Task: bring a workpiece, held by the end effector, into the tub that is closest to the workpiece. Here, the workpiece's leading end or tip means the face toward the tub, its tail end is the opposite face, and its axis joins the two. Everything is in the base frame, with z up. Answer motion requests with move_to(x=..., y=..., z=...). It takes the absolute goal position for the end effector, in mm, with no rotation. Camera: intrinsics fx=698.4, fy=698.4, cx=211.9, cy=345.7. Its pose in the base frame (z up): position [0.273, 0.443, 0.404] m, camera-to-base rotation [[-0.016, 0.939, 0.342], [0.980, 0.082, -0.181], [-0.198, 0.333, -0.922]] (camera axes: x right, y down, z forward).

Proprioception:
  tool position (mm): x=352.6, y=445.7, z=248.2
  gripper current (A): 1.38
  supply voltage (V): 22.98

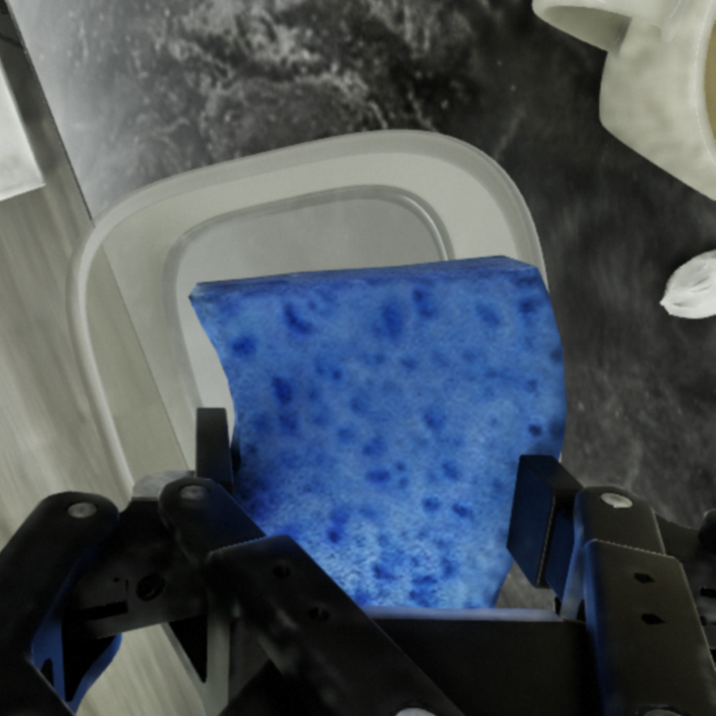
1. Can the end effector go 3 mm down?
move_to(x=352.6, y=445.7, z=245.2)
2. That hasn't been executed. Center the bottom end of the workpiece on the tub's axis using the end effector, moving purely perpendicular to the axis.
move_to(x=364.6, y=427.6, z=248.2)
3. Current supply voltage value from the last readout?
22.98 V
